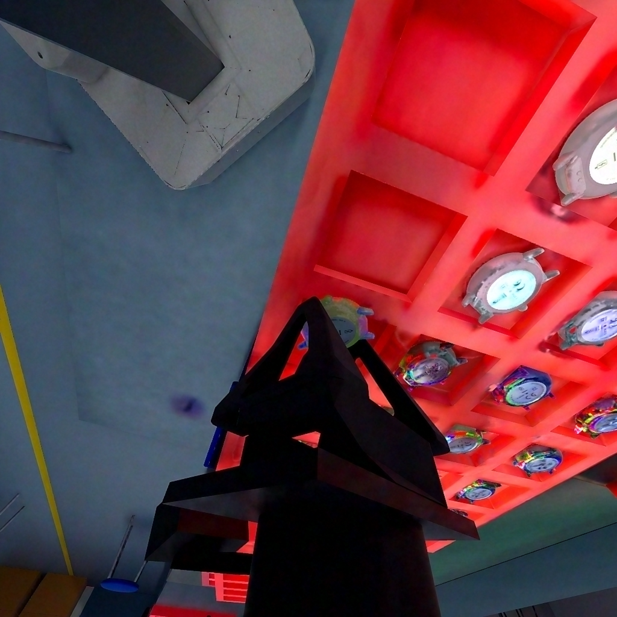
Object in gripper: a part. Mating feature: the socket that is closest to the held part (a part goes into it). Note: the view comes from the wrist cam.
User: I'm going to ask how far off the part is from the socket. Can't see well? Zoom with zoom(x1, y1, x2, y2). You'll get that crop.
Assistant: zoom(200, 180, 450, 430)
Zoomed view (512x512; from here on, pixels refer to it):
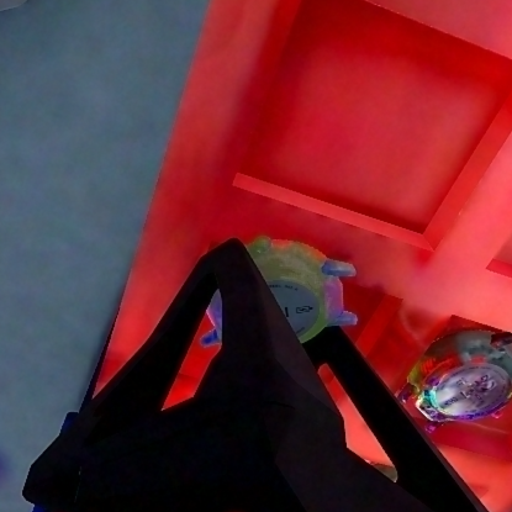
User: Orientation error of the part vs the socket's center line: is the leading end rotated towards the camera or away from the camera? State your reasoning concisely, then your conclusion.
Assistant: If it were straight, the part would be seen about 35° from end-on
It's seen about 43° from end-on
Its tail end leans 43 - 35 = 8° away from the camera, so its leading end points towards the camera
So: Towards
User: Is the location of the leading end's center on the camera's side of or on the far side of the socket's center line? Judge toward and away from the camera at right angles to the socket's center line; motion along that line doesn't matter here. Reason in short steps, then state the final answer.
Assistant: Leading end at x=270, y=289, socket at x=276, y=336
Gap along the axis ≈ 4.8 mm
Pushed straight in, it lands at x=269, y=281
Its miss has a component of 55.6 px towards the camera
Scale that way ≈ 2.36 px/mm
Offset = 55.6 / 2.36 = 23.6 mm
So: Camera's side
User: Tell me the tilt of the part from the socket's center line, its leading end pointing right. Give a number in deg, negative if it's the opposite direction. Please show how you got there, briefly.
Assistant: Leading end at x=270, y=289
10 mm back along its center line: x=274, y=311
If it were straight, that would be at x=272, y=307
The difference has a component of 1.2 px right
At about 3.3 px/mm, that's 1.2 / 3.3 = 0.4 mm
Its tail end leans asin(0.4 / 10) = 2° that way, so its leading end points left
So: -2
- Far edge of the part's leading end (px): x=274, y=334
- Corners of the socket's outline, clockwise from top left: x=211, y=239, x=404, y=299, x=329, y=414, x=162, y=369
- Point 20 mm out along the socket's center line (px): x=280, y=376
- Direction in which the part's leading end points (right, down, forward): [-0.03, -0.64, 0.77]
